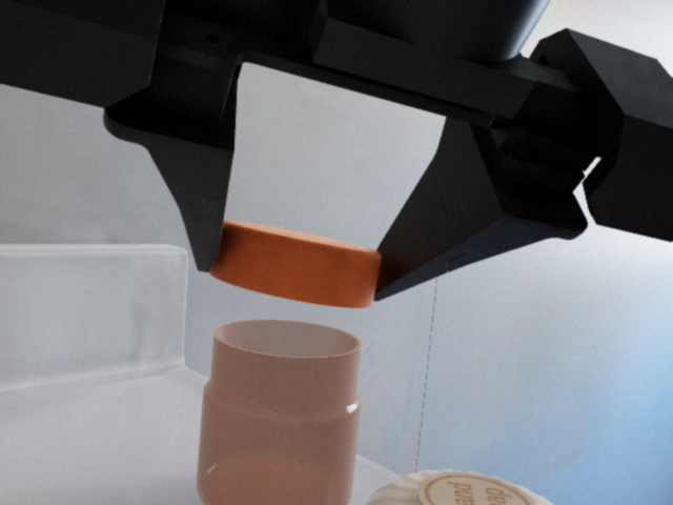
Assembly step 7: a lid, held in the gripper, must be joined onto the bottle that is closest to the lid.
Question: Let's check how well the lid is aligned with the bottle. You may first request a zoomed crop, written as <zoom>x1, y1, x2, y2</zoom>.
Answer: <zoom>140, 210, 410, 480</zoom>
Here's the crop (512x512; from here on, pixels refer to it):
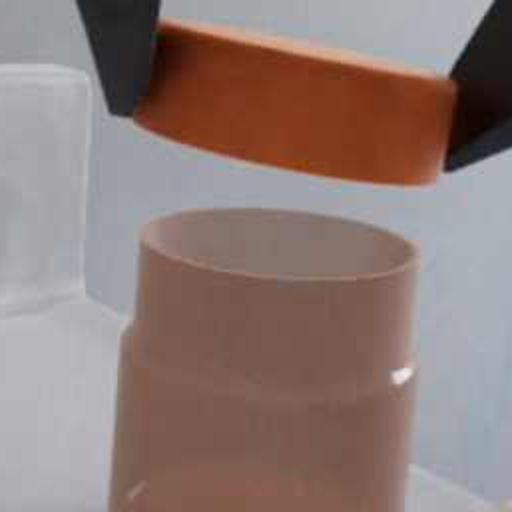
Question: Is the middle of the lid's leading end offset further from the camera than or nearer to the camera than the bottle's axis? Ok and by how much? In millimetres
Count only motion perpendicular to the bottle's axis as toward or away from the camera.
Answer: 7.3 mm further
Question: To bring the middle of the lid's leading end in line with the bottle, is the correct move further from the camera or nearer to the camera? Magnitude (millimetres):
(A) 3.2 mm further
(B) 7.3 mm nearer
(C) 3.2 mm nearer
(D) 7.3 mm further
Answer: B
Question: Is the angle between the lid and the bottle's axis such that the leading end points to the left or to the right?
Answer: left
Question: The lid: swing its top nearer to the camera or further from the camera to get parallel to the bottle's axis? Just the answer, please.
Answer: nearer
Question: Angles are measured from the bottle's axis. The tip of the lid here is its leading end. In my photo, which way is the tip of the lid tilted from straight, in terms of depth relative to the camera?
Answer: Toward the camera
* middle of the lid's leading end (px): (287, 147)
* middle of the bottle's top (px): (281, 239)
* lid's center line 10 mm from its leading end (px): (298, 92)
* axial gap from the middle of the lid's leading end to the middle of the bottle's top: 15.1 mm
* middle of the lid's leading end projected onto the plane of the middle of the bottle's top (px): (279, 229)
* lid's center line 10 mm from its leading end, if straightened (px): (292, 91)
